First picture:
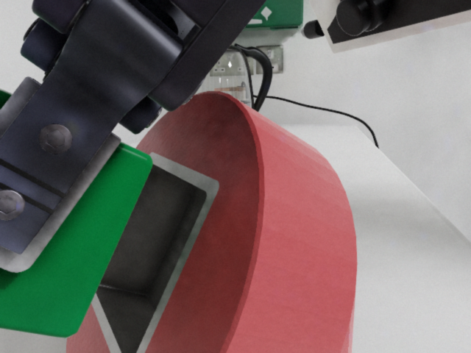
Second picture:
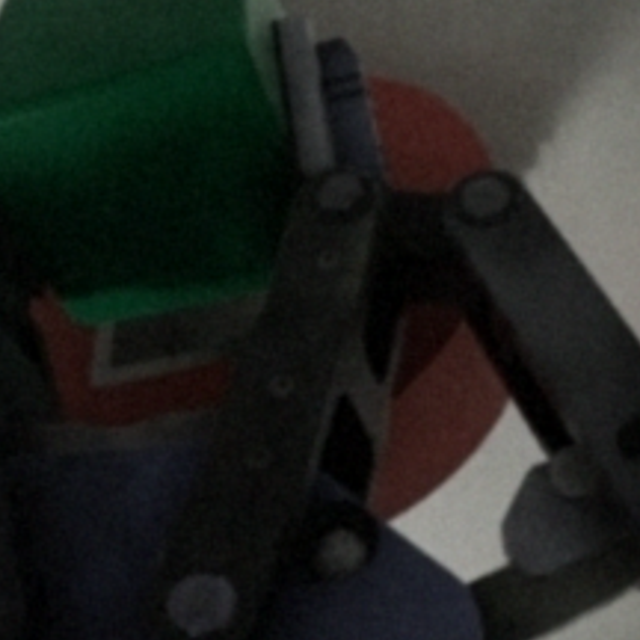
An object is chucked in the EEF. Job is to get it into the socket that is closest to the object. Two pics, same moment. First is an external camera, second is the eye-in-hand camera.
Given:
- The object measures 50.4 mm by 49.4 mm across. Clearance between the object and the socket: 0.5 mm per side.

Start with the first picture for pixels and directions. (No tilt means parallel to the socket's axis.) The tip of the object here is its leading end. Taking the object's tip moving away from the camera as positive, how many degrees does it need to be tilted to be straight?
4°
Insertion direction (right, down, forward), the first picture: [0.76, 0.36, 0.55]
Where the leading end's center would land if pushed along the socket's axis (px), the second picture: [237, 256]
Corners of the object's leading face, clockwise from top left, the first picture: [122, 141], [158, 159], [75, 343], [65, 267]
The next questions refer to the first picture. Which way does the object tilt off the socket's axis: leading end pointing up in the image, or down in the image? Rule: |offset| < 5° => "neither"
neither
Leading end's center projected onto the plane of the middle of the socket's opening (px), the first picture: [143, 235]
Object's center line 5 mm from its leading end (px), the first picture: [87, 218]
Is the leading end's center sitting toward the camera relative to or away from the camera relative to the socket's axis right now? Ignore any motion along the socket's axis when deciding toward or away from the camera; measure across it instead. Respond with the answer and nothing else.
Away
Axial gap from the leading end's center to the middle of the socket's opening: 13.8 mm
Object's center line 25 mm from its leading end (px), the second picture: [160, 118]
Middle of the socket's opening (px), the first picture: [140, 247]
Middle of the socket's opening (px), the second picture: [228, 247]
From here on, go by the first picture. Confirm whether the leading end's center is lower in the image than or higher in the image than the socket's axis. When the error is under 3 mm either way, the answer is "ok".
Higher
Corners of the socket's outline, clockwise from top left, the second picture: [133, 199], [332, 133], [356, 305], [108, 369]
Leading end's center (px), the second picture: [208, 212]
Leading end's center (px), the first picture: [103, 223]
